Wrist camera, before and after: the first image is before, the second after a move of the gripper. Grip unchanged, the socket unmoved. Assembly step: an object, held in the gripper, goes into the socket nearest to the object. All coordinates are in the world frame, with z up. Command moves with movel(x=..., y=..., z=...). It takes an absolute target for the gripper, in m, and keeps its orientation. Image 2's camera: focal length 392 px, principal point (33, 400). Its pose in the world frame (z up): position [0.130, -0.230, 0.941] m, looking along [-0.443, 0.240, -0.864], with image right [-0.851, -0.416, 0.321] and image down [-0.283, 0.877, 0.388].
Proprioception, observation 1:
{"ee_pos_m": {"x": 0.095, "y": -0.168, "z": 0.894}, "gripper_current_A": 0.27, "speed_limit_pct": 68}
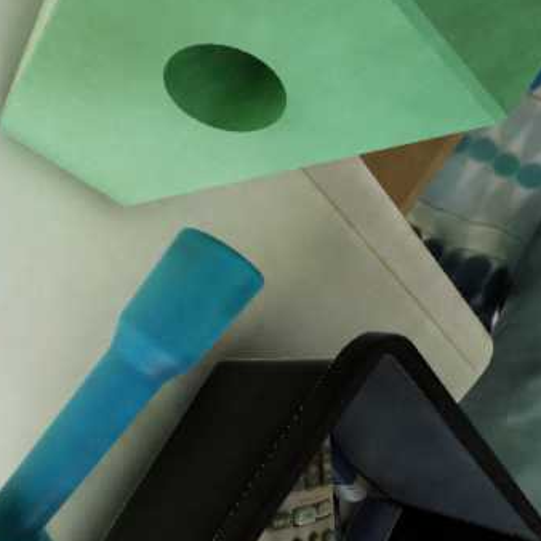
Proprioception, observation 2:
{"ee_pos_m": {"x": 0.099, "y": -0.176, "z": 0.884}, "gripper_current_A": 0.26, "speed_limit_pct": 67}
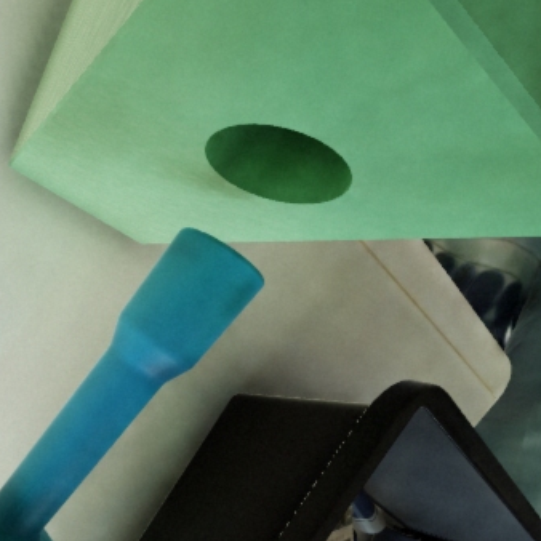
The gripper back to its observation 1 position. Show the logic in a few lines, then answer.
Now at {"x": 0.099, "y": -0.176, "z": 0.884}
Move by {"x": -0.004, "y": 0.008, "z": 0.010}
x: 0.099 - 0.004 = 0.095
y: -0.176 + 0.008 = -0.168
z: 0.884 + 0.010 = 0.894
=> movel(x=0.095, y=-0.168, z=0.894)

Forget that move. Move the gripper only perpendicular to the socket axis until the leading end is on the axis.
movel(x=0.102, y=-0.176, z=0.887)
